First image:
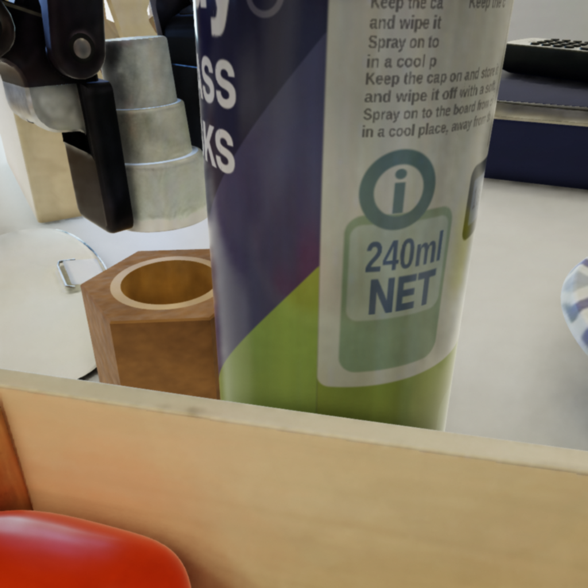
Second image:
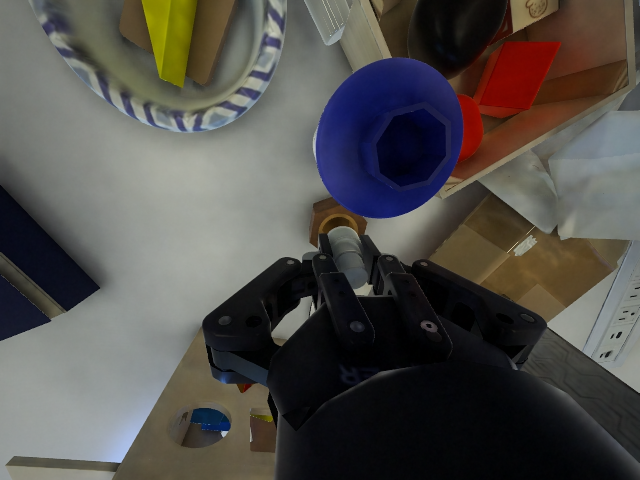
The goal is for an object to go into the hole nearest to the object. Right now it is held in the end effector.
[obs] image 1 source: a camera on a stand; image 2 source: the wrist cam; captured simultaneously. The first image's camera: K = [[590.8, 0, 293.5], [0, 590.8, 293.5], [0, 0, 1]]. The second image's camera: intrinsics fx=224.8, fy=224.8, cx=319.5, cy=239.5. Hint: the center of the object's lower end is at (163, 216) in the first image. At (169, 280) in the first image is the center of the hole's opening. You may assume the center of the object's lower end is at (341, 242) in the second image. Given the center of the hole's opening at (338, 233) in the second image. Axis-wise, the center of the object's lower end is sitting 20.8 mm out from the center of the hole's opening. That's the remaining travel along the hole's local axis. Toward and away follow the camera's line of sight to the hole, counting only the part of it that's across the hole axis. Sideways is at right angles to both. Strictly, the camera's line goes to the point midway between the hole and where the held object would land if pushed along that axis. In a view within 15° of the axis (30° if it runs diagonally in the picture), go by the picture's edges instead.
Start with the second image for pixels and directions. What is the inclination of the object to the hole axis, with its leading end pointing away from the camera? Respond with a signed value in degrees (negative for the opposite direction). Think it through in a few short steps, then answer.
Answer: Leading end at (341, 242)
30 mm back along its center line: (348, 262)
If it were straight, that would be at (347, 260)
The difference has a component of 2.5 px farther from the camera
At about 1.31 px/mm, that's 2.5 / 1.31 = 1.9 mm
Its rear end leans asin(1.9 / 30) = 4° that way, so its leading end points closer to the camera
=> -4
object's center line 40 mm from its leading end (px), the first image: (139, 67)
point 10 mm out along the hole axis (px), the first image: (166, 250)
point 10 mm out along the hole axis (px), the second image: (339, 237)
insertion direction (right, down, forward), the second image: [-0.06, -0.39, 0.92]
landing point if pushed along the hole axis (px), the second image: (338, 232)
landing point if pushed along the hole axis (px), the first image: (171, 280)
